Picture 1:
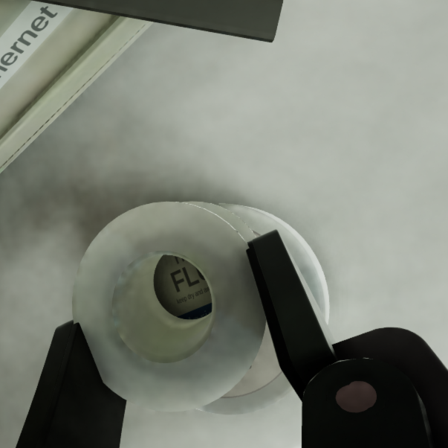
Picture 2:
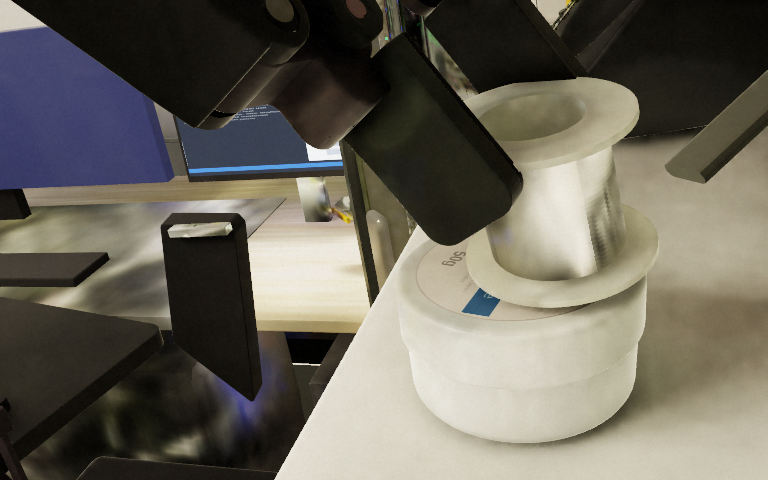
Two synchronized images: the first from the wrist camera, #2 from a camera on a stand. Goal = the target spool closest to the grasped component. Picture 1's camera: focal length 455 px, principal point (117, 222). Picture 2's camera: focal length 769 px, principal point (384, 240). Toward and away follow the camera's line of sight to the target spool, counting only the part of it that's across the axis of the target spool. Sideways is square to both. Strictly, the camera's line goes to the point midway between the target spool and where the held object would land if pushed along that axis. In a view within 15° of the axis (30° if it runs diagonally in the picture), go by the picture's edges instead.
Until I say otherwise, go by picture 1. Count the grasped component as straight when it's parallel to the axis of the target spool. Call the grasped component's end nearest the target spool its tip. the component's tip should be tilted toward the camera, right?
yes
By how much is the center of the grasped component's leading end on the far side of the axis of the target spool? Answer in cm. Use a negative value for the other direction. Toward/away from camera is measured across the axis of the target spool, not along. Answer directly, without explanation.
0.09
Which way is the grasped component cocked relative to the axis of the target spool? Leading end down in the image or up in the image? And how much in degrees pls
3.8° up
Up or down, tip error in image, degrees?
Up 3.8°
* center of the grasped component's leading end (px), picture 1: (189, 281)
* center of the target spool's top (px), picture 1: (213, 309)
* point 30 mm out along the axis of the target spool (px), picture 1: (176, 334)
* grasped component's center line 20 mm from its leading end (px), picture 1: (171, 292)
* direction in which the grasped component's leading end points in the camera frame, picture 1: [0.35, -0.02, 0.94]
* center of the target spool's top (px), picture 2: (516, 264)
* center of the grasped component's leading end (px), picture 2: (559, 249)
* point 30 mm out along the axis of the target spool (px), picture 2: (505, 140)
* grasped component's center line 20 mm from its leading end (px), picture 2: (545, 169)
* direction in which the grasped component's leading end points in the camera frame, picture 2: [0.25, 0.85, 0.47]
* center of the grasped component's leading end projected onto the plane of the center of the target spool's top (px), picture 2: (560, 265)
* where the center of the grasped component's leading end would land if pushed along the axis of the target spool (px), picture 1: (193, 279)
